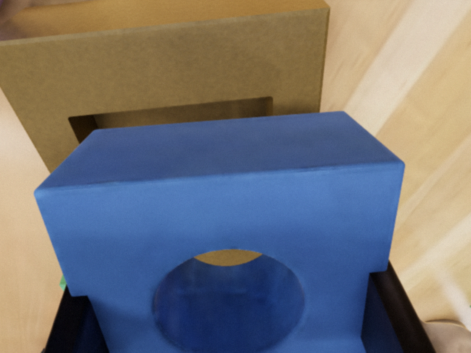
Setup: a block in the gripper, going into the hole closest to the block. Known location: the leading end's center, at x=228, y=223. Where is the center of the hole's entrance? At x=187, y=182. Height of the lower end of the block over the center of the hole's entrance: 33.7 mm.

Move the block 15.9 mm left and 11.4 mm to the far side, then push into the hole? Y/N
No. Tilt the block's rear end 14.4 degrees to the far side, pivoting on its leading end. Then make that move, and push it straight in.
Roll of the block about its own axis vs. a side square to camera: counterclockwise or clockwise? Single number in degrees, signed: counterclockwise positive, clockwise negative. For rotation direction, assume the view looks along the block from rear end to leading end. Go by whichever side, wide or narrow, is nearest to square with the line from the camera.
1.3
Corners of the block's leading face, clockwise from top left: x=92, y=128, x=345, y=109, x=328, y=294, x=140, y=310
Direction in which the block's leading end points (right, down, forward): [-0.05, -0.45, 0.89]
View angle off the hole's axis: 42.5 degrees
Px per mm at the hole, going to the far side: 1.7
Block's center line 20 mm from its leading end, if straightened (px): x=231, y=274
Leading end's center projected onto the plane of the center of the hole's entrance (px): x=224, y=162
